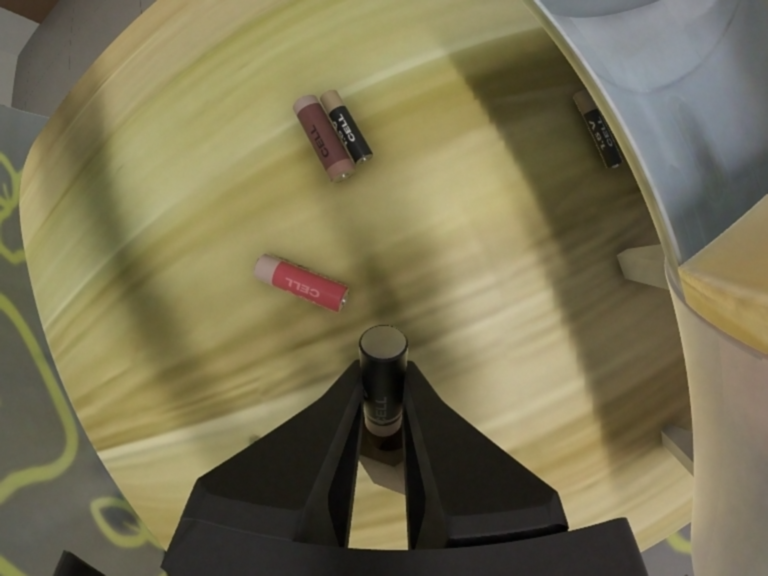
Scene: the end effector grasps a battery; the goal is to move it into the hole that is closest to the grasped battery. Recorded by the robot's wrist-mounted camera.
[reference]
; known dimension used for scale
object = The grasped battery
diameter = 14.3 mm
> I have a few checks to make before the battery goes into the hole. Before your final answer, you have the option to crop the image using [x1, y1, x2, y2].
[290, 290, 470, 470]
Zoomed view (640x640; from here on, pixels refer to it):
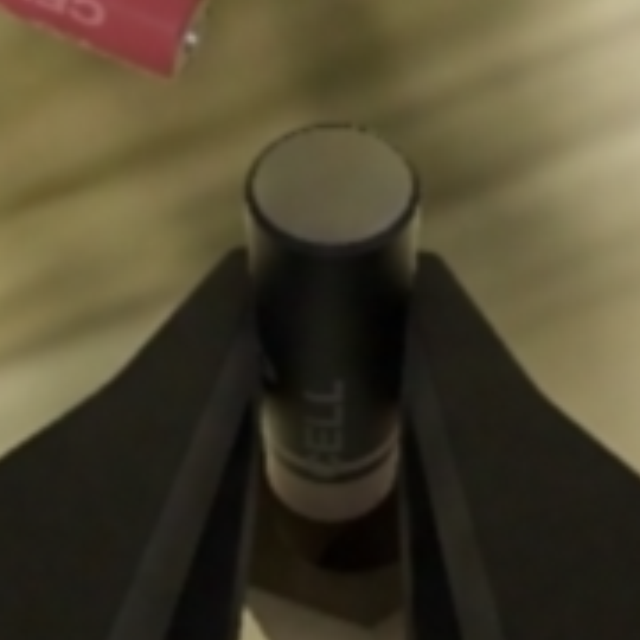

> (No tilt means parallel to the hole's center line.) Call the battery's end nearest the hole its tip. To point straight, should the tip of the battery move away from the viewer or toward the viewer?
toward

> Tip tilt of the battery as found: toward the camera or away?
As found, the tip is tilted 7° away from the camera.

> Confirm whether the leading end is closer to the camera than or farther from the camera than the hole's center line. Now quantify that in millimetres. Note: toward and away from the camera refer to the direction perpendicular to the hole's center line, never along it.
3.9 mm farther

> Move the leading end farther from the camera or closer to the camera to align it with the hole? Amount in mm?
3.9 mm closer

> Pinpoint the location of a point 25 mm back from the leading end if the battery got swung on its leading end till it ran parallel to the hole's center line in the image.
x=281, y=341

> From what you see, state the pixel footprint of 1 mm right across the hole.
8.9

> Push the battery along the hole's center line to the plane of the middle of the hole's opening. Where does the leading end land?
x=332, y=474

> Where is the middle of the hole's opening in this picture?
x=358, y=495

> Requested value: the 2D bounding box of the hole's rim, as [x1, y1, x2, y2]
[272, 423, 446, 572]

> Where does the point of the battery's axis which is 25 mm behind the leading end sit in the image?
x=332, y=353

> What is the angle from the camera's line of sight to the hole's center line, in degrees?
32

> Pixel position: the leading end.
x=331, y=471

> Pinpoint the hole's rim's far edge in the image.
x=332, y=429

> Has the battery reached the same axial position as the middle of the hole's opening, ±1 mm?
yes
